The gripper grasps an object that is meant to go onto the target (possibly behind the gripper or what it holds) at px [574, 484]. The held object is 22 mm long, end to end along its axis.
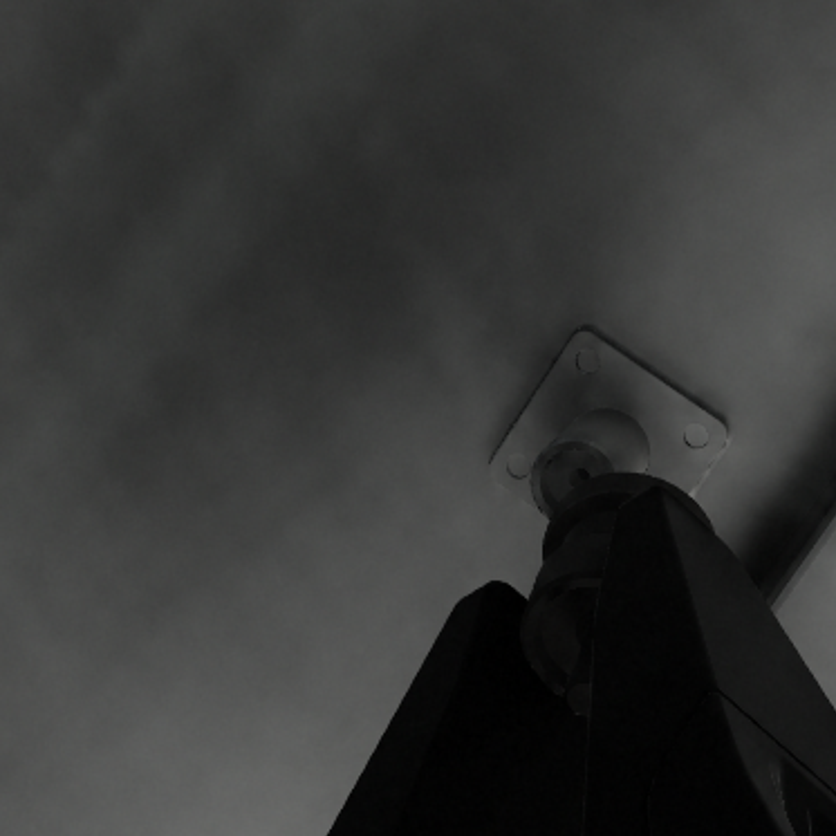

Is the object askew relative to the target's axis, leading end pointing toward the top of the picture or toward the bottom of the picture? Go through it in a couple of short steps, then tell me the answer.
Leading end at (633, 543)
20 mm back along its center line: (591, 683)
If it were straight, that would be at (587, 605)
The difference has a component of 81.6 px toward the bottom of the picture
At about 12.69 px/mm, that's 81.6 / 12.69 = 6.4 mm
Its tail end leans asin(6.4 / 20) = 19° that way, so its leading end points toward the top of the picture
So: up

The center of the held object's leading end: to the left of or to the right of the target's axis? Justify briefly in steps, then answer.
Leading end at (633, 543), target at (574, 484)
Gap along the axis ≈ 5.4 mm
Pushed straight on, it lands at (644, 529)
Its miss has a component of 69.6 px right
Scale that way ≈ 11.19 px/mm
Offset = 69.6 / 11.19 = 6.2 mm
So: right

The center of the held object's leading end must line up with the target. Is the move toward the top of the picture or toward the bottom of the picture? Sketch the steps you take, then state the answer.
Leading end at (633, 543), target at (574, 484)
Gap along the axis ≈ 5.4 mm
Pushed straight on, it lands at (644, 529)
Its miss has a component of 41.4 px toward the bottom of the picture
Scale that way ≈ 11.15 px/mm
Offset = 41.4 / 11.15 = 3.7 mm
So: up

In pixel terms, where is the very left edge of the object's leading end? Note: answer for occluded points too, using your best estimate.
(548, 539)

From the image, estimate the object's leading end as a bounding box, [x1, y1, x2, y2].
[548, 468, 719, 616]

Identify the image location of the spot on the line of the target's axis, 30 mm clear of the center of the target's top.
(494, 568)
